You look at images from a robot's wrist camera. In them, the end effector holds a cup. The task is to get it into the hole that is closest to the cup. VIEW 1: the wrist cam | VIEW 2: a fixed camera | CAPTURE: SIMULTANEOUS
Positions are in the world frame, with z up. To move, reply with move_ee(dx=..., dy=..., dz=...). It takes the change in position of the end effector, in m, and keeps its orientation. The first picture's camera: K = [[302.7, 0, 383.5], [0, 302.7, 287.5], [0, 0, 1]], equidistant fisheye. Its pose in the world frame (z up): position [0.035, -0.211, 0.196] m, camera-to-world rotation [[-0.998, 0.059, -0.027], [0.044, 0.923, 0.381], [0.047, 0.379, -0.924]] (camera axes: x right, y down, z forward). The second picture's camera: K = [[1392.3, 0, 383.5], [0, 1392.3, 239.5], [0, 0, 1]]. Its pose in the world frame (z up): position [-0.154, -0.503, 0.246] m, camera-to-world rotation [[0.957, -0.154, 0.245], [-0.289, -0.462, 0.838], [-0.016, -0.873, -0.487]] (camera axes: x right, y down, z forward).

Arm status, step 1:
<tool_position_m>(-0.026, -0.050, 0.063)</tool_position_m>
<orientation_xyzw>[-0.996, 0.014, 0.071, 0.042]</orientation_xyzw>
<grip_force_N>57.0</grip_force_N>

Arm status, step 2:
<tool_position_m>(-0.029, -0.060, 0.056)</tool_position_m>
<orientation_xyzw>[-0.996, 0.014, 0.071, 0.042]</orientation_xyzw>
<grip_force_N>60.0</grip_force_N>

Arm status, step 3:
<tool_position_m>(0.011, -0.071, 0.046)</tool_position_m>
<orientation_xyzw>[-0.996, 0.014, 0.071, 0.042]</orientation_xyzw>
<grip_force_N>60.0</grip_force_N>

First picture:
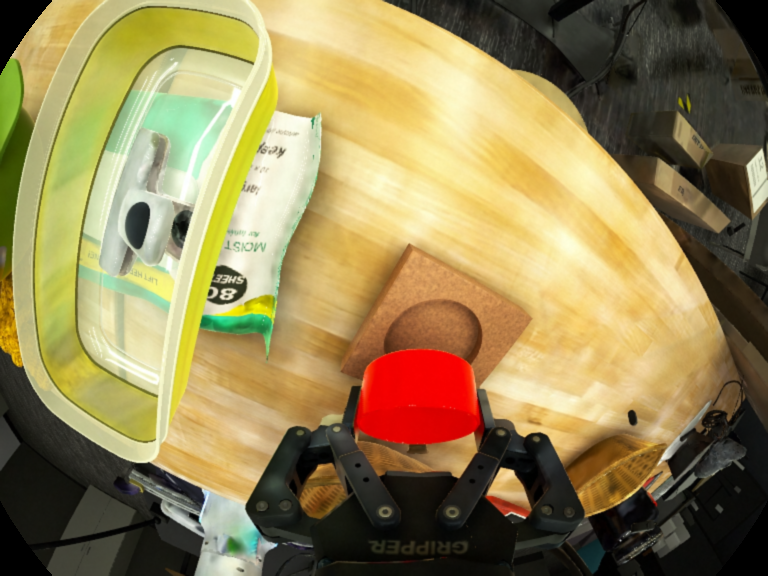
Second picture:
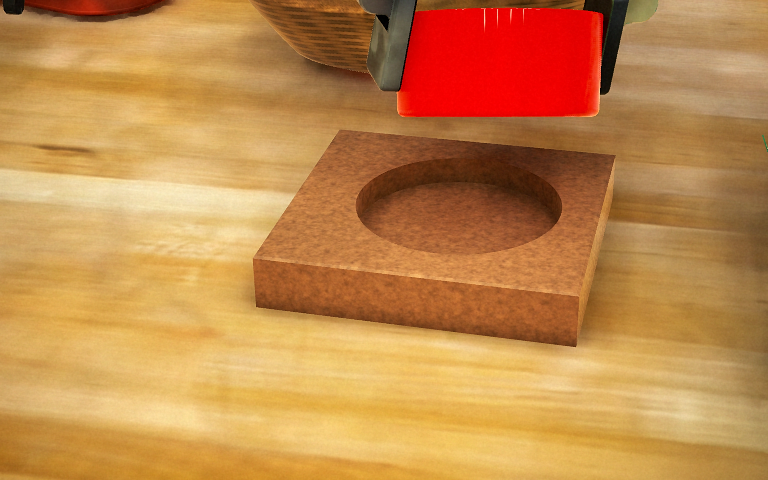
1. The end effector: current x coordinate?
0.011
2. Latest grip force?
60.0 N
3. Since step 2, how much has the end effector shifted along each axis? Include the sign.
(0.040, -0.011, -0.010)
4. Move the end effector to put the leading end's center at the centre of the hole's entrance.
move_ee(dx=-0.016, dy=-0.004, dz=-0.030)
